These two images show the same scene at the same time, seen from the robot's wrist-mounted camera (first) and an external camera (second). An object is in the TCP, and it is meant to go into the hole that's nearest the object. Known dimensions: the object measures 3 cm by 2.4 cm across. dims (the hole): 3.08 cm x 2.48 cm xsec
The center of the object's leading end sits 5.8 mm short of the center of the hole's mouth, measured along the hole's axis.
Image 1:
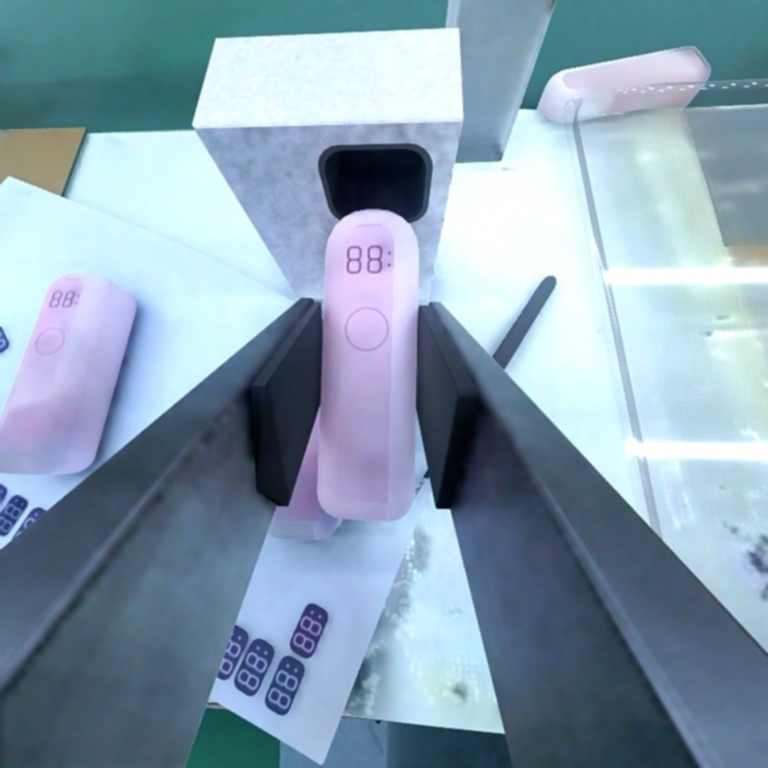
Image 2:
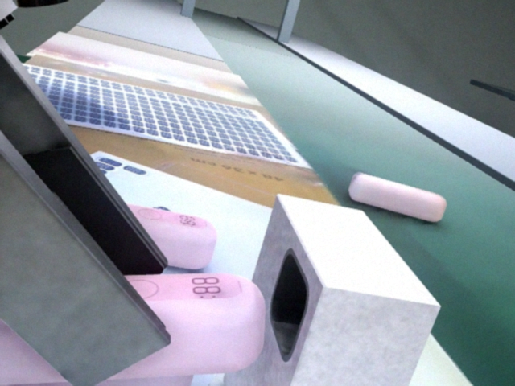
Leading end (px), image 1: [375, 223]
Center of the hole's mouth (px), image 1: [376, 189]
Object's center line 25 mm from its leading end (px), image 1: [373, 295]
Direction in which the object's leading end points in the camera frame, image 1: [0.03, -1.00, 0.05]
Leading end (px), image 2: [263, 319]
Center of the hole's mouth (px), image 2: [287, 302]
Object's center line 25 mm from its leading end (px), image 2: [184, 322]
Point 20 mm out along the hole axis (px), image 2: [226, 293]
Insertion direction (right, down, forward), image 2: [0.95, 0.19, 0.23]
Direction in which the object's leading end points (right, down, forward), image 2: [0.99, -0.01, 0.16]
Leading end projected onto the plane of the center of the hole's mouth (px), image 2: [280, 321]
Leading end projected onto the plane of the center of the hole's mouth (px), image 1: [376, 209]
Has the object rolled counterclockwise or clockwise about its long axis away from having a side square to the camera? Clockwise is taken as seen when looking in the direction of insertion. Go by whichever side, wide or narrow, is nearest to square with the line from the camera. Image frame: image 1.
Counterclockwise
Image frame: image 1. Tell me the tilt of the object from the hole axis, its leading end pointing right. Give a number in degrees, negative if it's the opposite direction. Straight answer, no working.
-1.4
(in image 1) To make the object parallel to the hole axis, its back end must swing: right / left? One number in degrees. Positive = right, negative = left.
-1.4
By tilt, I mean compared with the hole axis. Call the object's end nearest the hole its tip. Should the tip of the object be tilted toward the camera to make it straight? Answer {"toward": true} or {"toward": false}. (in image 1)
{"toward": false}
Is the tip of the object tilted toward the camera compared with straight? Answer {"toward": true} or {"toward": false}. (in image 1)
{"toward": true}
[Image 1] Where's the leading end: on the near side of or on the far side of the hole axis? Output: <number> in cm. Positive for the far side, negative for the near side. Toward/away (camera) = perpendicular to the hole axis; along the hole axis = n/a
0.8
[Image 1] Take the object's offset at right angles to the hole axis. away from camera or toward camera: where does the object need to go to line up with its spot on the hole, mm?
toward camera, 8 mm
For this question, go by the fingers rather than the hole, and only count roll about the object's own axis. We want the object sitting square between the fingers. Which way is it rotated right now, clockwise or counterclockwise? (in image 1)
Right now it's rotated counterclockwise, by 7.3°.
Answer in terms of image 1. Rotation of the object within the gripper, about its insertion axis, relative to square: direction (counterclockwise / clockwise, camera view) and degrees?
counterclockwise, 7.3°
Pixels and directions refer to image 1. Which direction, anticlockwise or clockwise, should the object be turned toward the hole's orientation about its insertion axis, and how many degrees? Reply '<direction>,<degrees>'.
clockwise,2.4
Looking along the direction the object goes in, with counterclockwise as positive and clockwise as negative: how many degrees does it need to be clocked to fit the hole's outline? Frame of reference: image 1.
-2.4°
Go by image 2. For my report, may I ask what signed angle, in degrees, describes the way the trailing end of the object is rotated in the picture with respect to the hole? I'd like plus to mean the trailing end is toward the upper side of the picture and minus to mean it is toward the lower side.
-10.6°
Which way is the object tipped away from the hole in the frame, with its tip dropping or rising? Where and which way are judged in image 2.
rising
